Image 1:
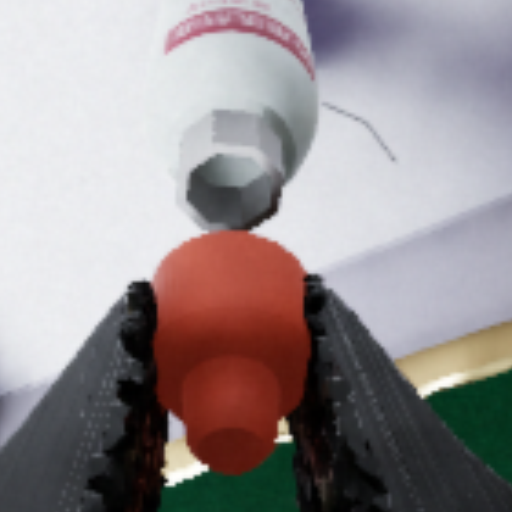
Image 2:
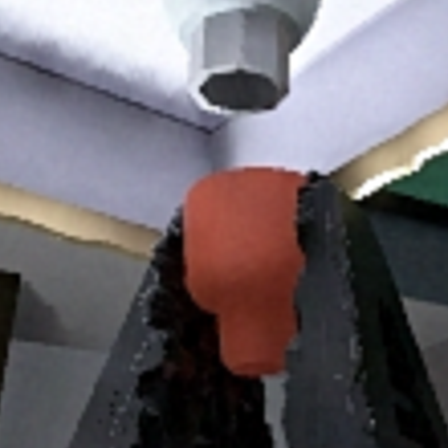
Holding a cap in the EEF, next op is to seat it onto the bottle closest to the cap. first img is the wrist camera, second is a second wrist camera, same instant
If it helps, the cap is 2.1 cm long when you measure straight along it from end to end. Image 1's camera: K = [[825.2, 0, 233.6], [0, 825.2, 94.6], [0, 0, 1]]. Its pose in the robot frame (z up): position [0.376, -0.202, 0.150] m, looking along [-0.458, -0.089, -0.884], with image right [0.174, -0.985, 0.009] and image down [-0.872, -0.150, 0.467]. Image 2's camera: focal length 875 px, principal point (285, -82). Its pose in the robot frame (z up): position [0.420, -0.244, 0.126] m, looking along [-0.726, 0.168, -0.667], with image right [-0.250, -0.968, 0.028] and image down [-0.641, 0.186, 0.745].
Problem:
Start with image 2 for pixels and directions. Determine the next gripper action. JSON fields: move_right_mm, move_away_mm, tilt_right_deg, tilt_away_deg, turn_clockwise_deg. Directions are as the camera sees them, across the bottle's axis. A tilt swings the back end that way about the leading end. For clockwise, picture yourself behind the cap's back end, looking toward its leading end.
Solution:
{"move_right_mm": -2.3, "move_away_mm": -4.6, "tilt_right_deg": -1, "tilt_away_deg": -1, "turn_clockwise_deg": 0}
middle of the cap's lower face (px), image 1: (230, 294)
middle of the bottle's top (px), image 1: (229, 191)
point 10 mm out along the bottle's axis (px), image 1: (229, 240)
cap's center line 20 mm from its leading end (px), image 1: (231, 441)
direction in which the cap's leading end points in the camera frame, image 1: [-0.01, -0.48, 0.87]
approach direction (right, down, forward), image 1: [-0.01, -0.47, 0.88]
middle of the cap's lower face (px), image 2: (256, 197)
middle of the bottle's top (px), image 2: (239, 91)
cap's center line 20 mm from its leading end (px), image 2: (258, 359)
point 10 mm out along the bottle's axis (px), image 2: (238, 157)
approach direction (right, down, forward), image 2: [-0.03, -0.74, 0.67]
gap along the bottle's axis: 13.4 mm
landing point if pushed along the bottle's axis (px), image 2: (255, 108)
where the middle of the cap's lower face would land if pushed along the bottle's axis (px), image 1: (229, 224)
